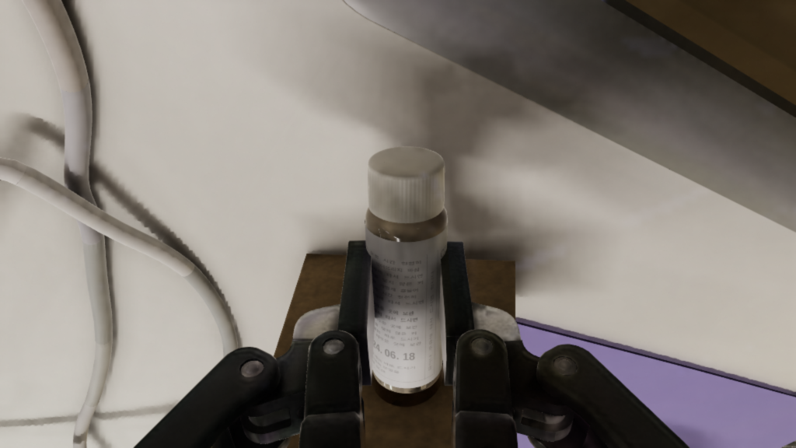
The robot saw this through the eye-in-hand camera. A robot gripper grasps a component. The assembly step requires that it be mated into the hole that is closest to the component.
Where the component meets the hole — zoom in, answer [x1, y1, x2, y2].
[200, 18, 630, 448]
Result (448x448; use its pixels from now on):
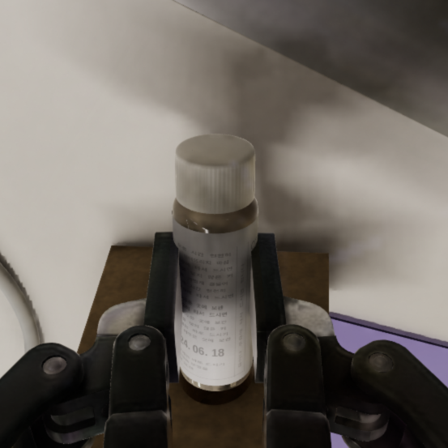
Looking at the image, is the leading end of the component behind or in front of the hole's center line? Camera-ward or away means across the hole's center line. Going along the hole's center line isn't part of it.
In front
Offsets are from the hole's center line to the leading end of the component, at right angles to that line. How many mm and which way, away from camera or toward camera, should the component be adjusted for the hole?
1.9 mm away from the camera.
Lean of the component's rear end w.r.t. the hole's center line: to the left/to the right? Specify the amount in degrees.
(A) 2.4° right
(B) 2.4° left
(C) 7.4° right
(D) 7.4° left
C
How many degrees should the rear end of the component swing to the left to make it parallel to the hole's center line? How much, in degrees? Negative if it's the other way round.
7.4
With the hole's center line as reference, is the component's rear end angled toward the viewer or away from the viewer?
Away
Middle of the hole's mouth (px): (215, 369)
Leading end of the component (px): (215, 366)
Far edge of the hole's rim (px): (209, 337)
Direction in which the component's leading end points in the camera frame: [0.01, 0.86, 0.51]
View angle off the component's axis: 45.0°
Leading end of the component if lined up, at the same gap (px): (214, 361)
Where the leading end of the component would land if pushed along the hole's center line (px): (217, 374)
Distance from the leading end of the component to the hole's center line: 1.9 mm
